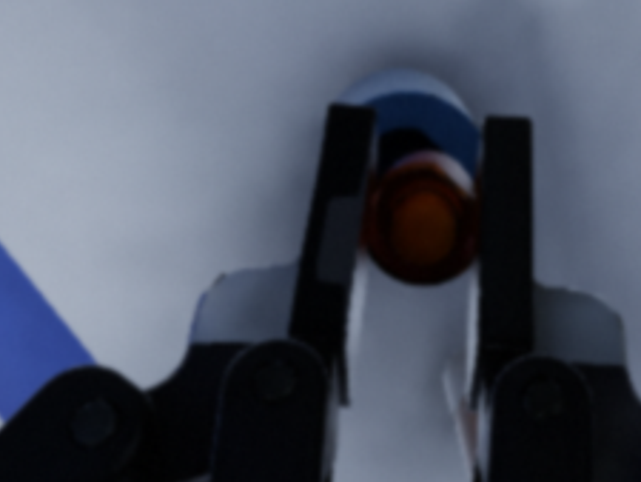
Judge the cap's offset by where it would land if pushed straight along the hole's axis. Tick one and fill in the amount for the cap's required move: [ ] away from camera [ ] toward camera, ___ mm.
Away from camera, 2.1 mm

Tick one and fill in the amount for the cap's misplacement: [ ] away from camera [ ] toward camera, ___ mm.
Toward camera, 2.1 mm

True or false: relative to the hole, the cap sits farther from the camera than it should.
False

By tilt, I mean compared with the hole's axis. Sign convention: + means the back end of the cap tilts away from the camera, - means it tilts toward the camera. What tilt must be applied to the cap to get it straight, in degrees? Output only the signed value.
+6

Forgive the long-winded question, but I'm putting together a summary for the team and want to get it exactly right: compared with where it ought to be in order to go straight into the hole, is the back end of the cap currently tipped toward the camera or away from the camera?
Toward

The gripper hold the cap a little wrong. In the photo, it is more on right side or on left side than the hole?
Right side

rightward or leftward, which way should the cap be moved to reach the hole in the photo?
leftward

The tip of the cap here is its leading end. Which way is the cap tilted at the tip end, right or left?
Right

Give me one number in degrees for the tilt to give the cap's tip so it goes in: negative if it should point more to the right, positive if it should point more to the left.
+5°

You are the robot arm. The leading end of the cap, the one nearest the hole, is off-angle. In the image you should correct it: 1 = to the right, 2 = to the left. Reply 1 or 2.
2
